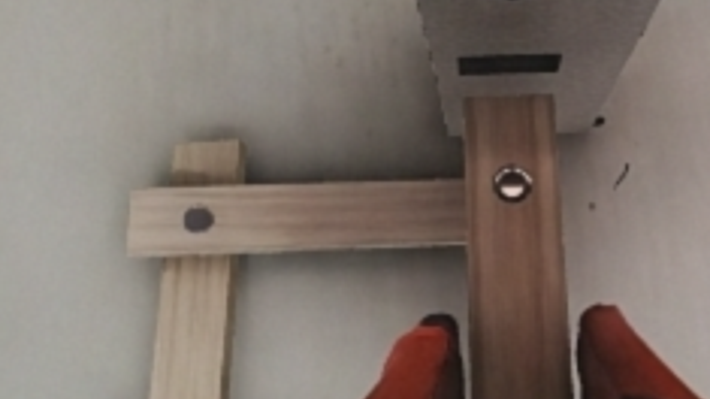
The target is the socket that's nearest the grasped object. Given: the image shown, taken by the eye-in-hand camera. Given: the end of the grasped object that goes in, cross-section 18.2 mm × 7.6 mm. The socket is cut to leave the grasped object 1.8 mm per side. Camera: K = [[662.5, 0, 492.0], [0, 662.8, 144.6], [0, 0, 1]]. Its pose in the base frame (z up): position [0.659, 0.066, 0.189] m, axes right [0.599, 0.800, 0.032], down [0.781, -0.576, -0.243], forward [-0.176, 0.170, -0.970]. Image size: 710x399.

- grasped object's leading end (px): [507, 101]
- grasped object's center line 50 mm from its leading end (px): [520, 359]
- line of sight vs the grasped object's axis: 71°
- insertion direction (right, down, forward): [-0.03, -0.97, 0.24]
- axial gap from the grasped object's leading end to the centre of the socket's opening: 9.1 mm
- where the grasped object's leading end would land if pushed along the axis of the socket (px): [506, 59]
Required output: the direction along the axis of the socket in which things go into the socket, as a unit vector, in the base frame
[-0.82, 0.57, 0.00]
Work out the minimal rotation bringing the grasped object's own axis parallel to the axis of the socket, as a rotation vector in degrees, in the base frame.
[1, 1, 0]
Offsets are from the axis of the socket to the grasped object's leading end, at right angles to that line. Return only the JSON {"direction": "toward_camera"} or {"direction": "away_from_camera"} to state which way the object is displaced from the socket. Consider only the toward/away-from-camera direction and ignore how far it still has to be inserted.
{"direction": "toward_camera"}
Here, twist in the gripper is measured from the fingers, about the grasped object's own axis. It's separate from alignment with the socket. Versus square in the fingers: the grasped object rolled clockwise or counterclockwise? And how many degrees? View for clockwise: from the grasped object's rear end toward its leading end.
clockwise, 2°
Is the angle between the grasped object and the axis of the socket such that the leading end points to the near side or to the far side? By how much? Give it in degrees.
far side, 2°
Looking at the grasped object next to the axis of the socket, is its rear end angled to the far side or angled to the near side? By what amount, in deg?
near side, 2°
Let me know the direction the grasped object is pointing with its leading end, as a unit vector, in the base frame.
[-0.82, 0.57, -0.03]
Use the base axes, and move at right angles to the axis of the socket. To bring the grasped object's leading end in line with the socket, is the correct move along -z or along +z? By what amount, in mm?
-z, 3.2 mm
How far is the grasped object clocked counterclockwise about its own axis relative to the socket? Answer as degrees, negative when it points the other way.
0
